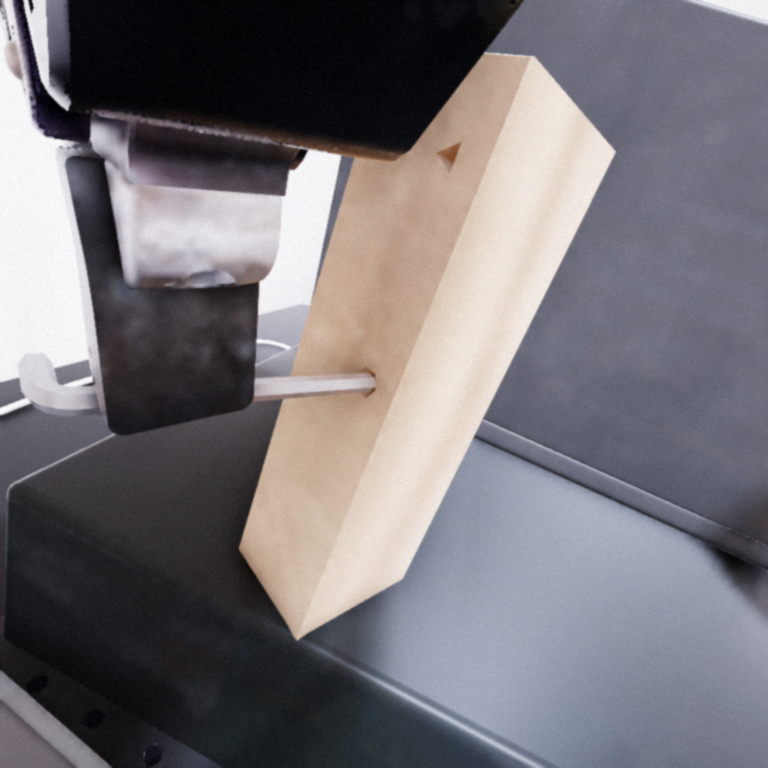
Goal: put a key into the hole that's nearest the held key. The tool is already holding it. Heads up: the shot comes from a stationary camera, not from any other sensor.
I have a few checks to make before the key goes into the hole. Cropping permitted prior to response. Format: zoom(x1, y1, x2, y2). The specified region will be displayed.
zoom(210, 310, 430, 530)
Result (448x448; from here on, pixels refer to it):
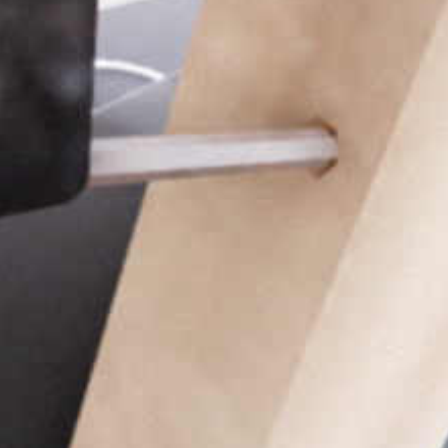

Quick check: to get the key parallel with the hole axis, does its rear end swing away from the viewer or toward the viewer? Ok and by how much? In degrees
6 degrees toward

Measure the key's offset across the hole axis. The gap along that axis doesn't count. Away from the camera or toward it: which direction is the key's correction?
Away from the camera.

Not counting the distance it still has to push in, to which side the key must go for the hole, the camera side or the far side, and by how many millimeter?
To the far side, 3.7 mm.
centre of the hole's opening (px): [316, 147]
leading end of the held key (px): [324, 147]
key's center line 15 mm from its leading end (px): [212, 154]
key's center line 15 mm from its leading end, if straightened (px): [220, 153]
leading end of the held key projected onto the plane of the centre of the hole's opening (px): [339, 146]
